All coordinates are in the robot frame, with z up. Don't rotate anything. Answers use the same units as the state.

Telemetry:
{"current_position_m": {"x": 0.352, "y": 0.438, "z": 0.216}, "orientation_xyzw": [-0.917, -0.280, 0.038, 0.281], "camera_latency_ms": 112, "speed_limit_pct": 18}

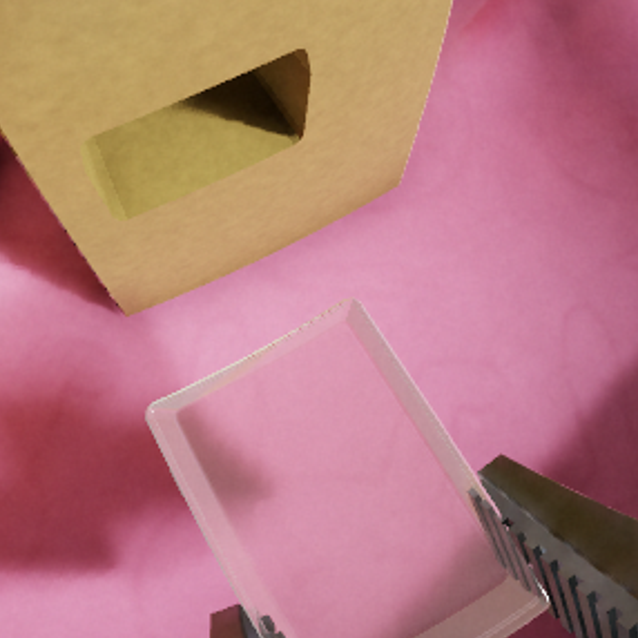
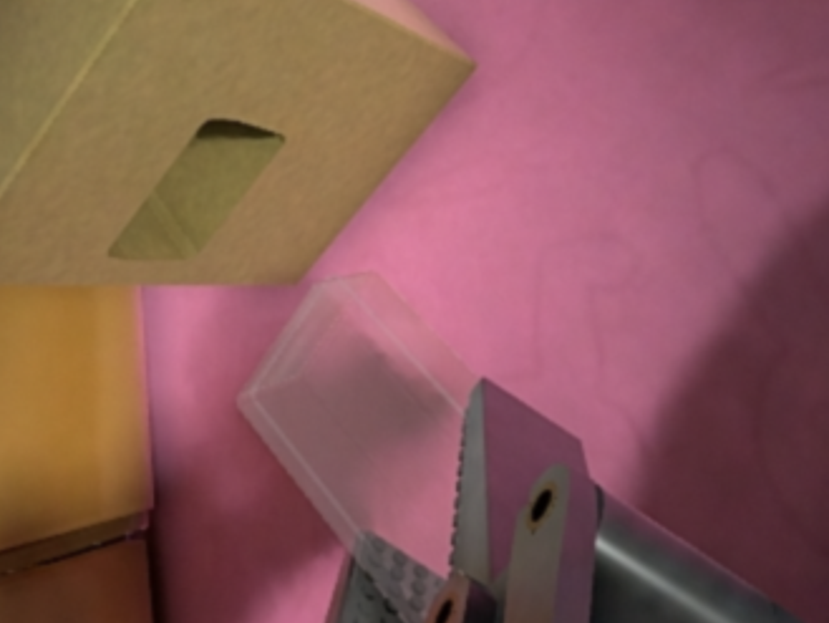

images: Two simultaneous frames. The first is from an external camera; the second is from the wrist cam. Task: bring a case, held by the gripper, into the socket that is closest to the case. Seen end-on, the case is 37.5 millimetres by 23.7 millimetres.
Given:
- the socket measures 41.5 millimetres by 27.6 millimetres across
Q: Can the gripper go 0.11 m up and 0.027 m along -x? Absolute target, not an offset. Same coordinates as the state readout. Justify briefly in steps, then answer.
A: Now at {"x": 0.352, "y": 0.438, "z": 0.216}
Move by {"x": -0.027, "y": 0.000, "z": 0.110}
x: 0.352 - 0.027 = 0.325
y: 0.438 + 0.000 = 0.438
z: 0.216 + 0.110 = 0.326
Final answer: {"x": 0.325, "y": 0.438, "z": 0.326}
